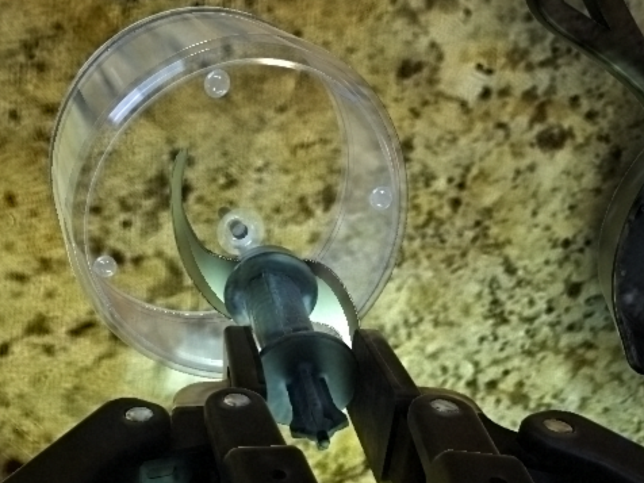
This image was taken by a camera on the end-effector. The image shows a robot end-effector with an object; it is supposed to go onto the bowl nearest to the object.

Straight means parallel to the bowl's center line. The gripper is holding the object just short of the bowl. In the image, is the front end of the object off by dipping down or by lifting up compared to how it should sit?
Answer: up
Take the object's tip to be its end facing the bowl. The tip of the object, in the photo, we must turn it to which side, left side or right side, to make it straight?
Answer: left
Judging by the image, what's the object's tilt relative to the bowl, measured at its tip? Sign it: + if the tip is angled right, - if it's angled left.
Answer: 3°
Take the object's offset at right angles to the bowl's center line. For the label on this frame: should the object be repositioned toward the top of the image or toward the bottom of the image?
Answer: Top
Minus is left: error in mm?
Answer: 6 mm
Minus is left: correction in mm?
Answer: -6 mm
